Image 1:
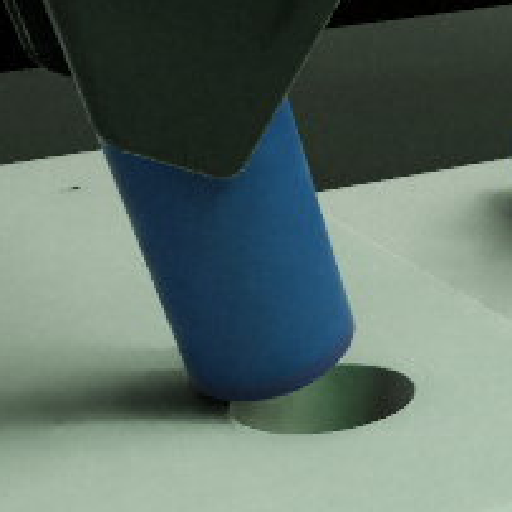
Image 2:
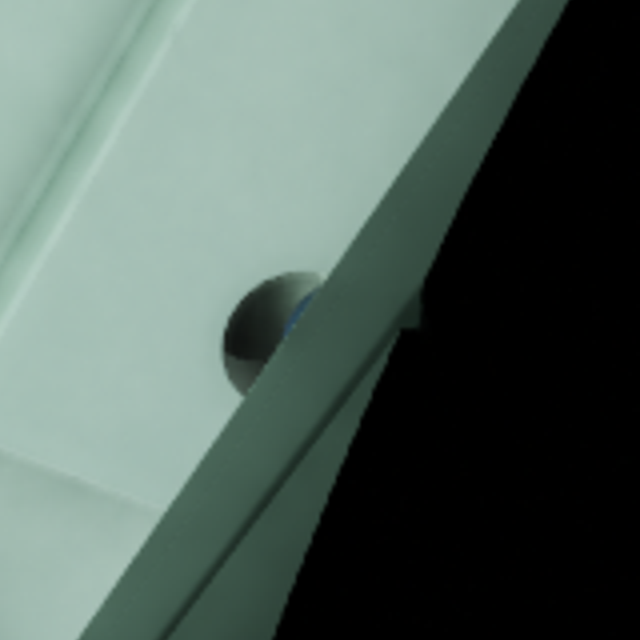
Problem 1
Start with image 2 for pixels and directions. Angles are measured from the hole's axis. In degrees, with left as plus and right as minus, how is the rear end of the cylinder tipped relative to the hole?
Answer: +3°
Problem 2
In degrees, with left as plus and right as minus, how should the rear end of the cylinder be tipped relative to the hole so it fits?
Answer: -3°
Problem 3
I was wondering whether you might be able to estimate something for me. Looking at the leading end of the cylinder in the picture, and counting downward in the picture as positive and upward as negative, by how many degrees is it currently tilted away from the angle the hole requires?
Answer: +20°
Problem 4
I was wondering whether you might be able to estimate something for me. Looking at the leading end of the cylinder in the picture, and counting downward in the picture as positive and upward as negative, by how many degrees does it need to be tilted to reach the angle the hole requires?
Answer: -20°
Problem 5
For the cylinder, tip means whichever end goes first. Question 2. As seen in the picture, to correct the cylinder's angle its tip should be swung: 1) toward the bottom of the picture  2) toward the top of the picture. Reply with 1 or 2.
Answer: 2
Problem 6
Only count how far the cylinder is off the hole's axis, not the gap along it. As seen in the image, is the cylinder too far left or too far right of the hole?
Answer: Too far right
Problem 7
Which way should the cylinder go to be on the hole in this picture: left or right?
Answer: left
